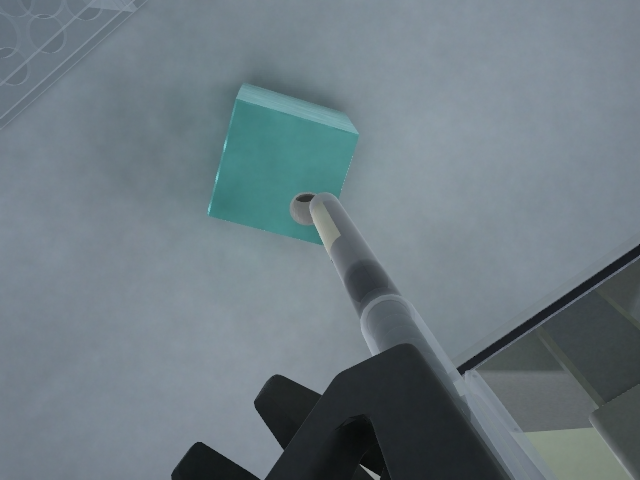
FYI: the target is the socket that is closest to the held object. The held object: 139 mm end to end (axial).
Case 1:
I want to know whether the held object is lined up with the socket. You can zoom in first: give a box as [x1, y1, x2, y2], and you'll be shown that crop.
[280, 160, 400, 280]
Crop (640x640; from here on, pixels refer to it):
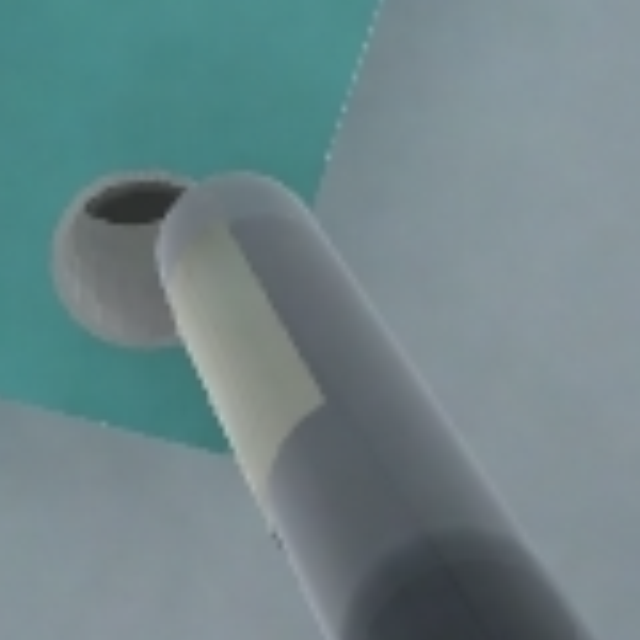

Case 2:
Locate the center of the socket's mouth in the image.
(147, 258)

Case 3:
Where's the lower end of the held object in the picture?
(230, 238)

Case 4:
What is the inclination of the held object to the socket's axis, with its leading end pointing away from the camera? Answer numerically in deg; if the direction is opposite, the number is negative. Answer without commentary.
1

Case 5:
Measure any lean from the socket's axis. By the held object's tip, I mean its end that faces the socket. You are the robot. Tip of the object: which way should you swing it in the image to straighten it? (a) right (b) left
a

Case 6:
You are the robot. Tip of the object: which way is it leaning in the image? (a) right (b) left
b

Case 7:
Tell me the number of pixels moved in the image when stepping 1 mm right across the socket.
15.7

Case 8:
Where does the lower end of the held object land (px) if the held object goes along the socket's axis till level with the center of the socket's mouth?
(216, 180)

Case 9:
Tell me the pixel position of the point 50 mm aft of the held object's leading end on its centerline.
(400, 539)

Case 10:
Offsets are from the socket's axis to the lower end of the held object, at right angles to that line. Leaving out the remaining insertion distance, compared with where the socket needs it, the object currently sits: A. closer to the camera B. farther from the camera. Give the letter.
A

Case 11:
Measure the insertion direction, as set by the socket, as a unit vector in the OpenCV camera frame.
[-0.07, -0.37, 0.93]

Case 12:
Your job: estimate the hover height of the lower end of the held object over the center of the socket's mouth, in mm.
11.9 mm
